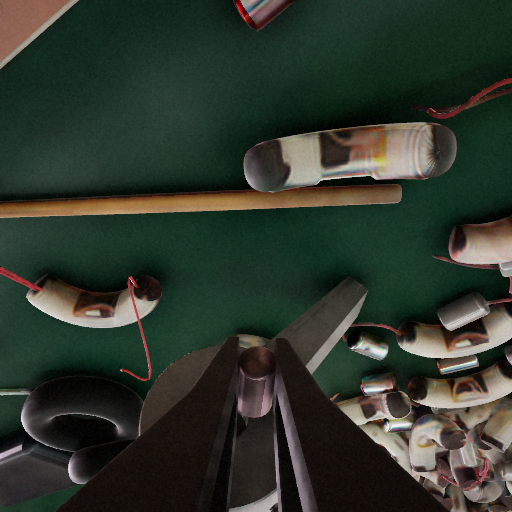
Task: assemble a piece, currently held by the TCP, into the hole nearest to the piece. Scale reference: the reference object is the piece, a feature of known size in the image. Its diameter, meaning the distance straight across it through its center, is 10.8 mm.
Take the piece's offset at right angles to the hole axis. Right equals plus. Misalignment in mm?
8.6 mm
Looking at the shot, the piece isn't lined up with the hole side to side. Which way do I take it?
Left
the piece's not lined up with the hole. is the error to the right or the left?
to the right
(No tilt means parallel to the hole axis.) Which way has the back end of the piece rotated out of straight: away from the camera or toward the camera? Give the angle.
Away from the camera, 10.0°
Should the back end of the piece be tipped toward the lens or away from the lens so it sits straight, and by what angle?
Toward the lens, 10.0°
